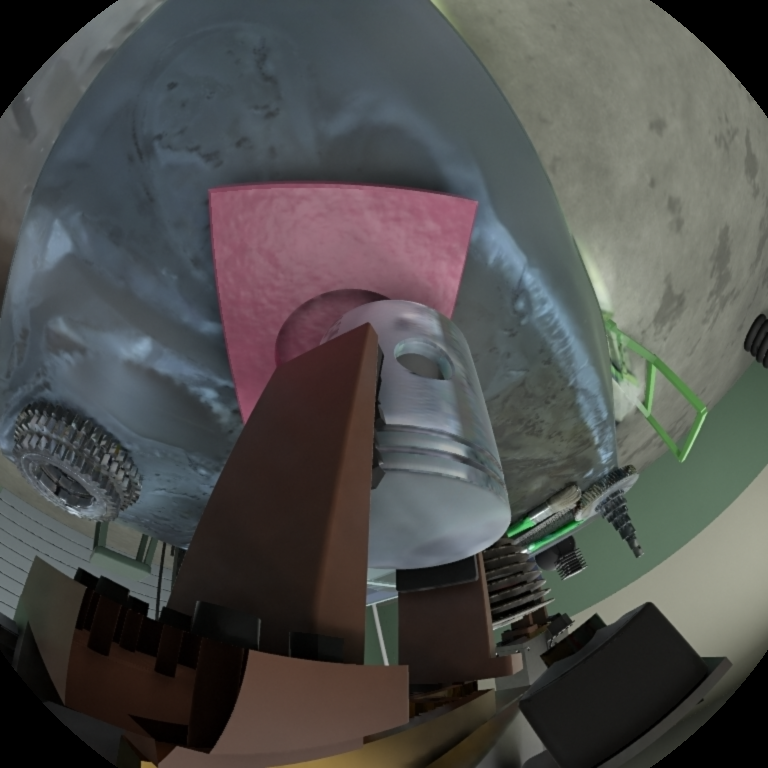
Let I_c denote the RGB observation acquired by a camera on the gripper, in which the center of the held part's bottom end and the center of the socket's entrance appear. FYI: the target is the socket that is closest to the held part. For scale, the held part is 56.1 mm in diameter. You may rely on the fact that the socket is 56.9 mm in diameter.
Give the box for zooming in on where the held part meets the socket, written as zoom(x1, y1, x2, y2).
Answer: zoom(170, 140, 600, 570)
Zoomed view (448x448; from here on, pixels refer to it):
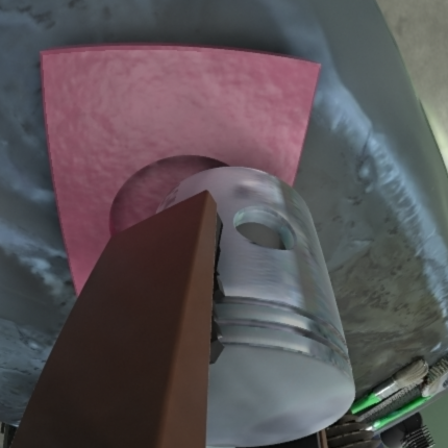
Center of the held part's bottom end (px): (233, 240)
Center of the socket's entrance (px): (185, 225)
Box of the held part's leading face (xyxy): [153, 166, 313, 295]
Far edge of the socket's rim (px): (201, 277)
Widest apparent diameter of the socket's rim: 151 px
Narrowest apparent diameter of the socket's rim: 123 px
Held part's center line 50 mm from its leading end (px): (230, 368)
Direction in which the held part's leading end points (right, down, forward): [0.04, -0.65, 0.76]
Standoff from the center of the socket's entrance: 14 mm
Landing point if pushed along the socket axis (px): (225, 218)
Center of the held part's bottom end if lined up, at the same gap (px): (189, 248)
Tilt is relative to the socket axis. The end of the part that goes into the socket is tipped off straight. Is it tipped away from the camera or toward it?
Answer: away
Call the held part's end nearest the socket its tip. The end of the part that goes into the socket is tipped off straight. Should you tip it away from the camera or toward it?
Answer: toward
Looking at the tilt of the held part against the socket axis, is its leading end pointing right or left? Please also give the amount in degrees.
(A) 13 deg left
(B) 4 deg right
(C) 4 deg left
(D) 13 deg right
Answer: D
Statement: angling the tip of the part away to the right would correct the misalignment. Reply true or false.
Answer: false
